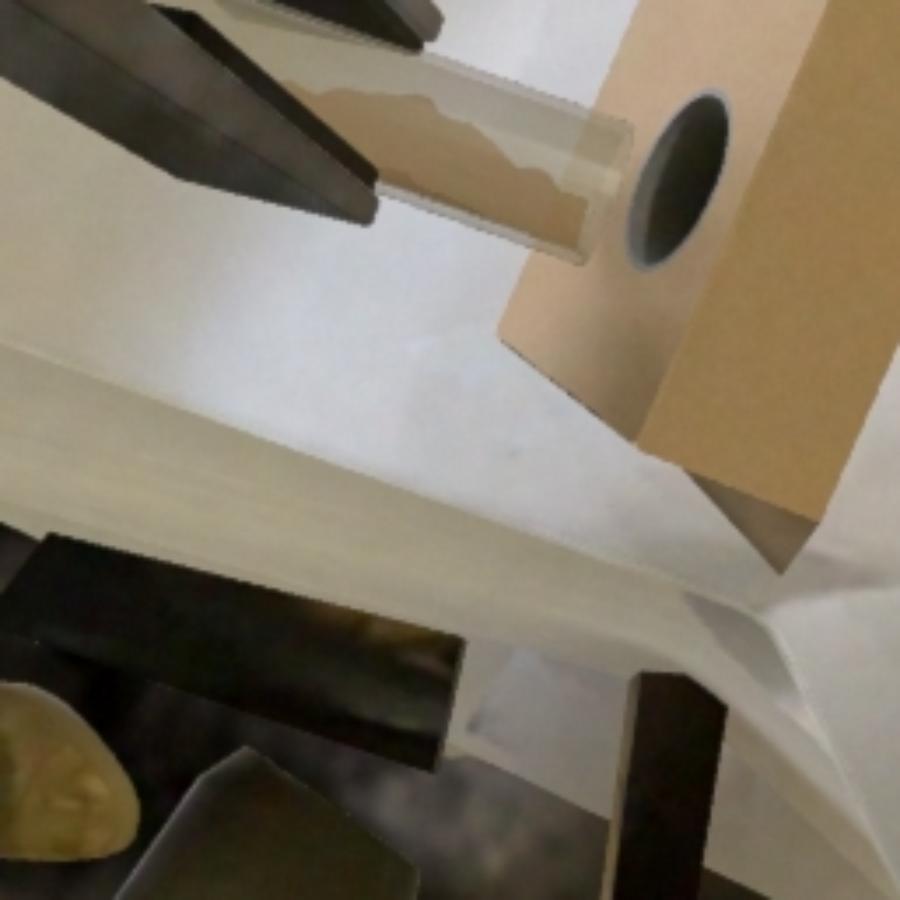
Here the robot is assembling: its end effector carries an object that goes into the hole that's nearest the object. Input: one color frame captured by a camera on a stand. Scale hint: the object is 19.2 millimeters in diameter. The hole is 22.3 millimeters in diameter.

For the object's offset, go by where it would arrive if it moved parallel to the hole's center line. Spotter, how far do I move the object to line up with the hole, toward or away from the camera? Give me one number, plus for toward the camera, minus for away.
+9.5 mm
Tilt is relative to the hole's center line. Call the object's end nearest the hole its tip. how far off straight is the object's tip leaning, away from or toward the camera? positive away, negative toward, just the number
-14.3°
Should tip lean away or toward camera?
away
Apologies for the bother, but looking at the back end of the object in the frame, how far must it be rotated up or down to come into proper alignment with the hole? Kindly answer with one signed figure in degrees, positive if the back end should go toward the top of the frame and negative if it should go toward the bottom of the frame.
+3.5°
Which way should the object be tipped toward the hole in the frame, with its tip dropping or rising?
dropping
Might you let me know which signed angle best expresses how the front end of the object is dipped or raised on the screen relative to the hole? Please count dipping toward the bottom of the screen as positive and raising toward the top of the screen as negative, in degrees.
-3.5°
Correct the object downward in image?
No
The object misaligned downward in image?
Yes
